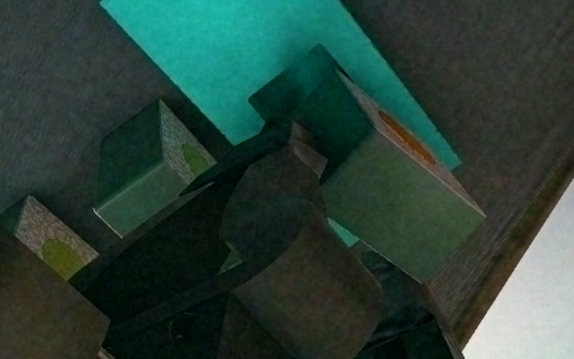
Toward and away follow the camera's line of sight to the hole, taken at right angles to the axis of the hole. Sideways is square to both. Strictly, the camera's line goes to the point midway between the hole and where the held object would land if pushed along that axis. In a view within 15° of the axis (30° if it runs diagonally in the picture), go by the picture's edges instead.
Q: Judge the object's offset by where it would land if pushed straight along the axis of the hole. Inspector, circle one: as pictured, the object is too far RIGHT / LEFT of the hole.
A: Right

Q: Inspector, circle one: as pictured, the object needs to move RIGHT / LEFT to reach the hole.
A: Left

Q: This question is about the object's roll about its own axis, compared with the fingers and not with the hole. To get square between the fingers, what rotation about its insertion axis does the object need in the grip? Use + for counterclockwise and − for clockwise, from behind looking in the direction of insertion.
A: -13°

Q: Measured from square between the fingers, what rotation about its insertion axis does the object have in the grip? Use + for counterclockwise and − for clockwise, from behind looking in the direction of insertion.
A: 13°

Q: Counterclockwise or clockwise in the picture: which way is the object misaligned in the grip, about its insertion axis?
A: counterclockwise

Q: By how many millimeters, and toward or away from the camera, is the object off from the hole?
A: 5.3 mm away from the camera.

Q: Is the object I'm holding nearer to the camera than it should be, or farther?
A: It's farther than it should be.

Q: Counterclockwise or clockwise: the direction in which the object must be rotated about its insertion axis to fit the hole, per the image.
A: clockwise
